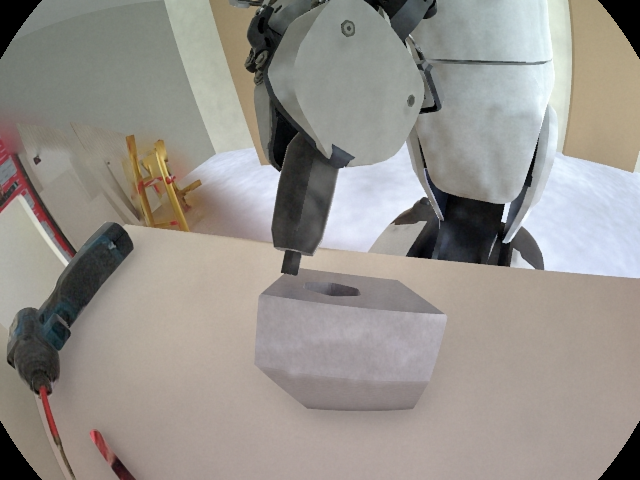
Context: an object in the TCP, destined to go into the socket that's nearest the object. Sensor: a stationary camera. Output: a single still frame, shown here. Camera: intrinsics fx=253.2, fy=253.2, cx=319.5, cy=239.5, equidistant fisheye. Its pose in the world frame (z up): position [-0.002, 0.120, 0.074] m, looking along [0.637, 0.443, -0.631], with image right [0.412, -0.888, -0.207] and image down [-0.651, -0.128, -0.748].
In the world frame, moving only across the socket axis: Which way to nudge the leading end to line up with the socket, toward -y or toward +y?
-y
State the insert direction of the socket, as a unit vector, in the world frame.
[-0.68, 0.00, -0.74]
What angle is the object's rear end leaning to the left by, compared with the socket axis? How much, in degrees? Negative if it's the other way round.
-4
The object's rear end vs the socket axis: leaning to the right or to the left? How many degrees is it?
right, 4°
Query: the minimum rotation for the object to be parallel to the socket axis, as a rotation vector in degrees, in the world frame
[1, -12, -1]
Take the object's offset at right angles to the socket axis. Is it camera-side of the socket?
Yes.
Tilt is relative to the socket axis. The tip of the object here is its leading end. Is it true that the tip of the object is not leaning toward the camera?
No
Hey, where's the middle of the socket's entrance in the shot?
[331, 288]
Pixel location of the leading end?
[289, 274]
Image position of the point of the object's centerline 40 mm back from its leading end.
[314, 155]
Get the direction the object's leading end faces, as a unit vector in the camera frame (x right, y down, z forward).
[-0.18, 0.97, -0.17]
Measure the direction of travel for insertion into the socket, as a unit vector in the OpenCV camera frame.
[-0.13, 0.99, 0.03]
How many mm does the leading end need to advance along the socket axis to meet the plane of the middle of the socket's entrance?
3.5 mm
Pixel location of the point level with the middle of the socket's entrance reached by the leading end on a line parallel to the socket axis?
[288, 285]
